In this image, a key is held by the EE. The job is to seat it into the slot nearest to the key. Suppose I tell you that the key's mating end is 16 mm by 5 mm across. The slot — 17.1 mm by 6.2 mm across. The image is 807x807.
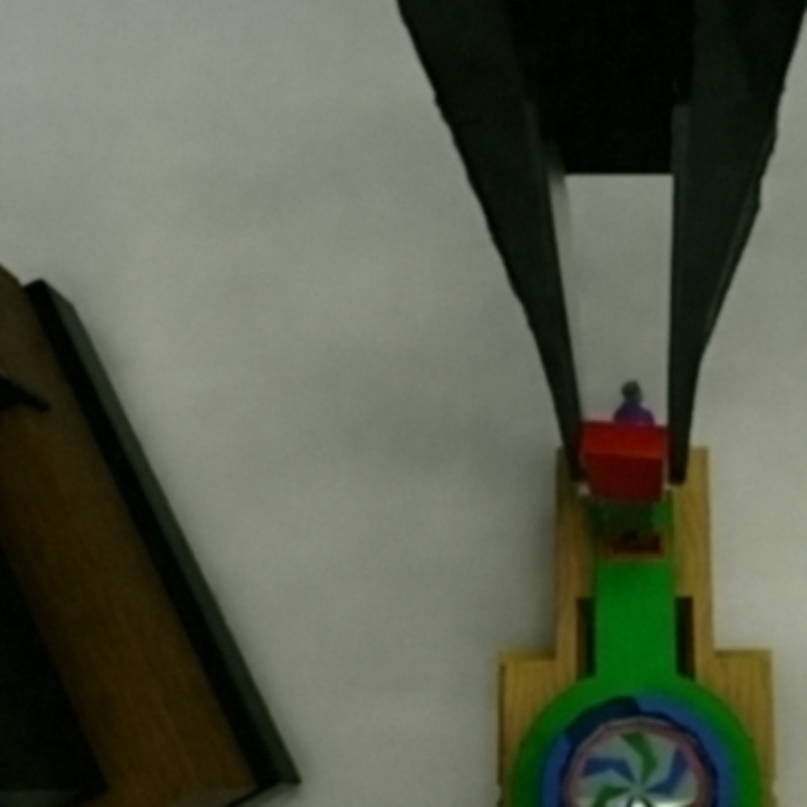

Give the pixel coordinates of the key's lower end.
[631, 541]
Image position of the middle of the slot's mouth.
[633, 543]
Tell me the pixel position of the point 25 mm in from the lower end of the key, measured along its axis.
[628, 499]
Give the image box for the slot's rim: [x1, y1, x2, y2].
[608, 534, 659, 553]
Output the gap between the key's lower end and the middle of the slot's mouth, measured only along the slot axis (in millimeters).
2.2 mm
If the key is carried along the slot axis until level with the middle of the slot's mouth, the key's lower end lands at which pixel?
[631, 543]
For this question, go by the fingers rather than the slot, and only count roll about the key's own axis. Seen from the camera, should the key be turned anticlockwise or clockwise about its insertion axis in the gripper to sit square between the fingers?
Anticlockwise
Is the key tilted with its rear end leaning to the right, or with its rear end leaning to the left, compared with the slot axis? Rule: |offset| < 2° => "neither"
neither
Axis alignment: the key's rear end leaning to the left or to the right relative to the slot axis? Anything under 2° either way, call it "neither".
neither
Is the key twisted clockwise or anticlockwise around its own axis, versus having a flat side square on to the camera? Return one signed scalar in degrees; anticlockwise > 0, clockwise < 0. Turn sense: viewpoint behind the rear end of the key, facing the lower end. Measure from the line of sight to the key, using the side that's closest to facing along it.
-9
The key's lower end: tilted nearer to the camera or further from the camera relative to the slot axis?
Nearer
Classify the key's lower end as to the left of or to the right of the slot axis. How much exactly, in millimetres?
Left, 0.9 mm
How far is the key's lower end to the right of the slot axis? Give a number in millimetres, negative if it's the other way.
-0.9
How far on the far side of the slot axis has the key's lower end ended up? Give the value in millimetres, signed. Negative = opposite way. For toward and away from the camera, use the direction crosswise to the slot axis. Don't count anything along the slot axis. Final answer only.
0.1
